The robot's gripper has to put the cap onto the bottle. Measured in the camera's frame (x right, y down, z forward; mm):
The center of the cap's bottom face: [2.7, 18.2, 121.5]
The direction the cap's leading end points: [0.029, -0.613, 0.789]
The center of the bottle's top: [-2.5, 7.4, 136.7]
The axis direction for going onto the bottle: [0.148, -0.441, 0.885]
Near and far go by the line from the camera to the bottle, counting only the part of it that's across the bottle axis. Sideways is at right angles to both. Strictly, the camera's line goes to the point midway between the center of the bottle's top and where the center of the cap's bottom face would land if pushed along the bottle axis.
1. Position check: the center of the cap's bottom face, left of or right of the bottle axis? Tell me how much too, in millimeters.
8.3 mm right
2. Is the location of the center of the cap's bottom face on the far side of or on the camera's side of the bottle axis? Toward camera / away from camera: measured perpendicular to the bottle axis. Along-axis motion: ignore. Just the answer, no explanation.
far side
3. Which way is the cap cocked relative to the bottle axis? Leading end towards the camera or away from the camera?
towards
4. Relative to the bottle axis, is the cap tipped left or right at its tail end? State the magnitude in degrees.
9° right
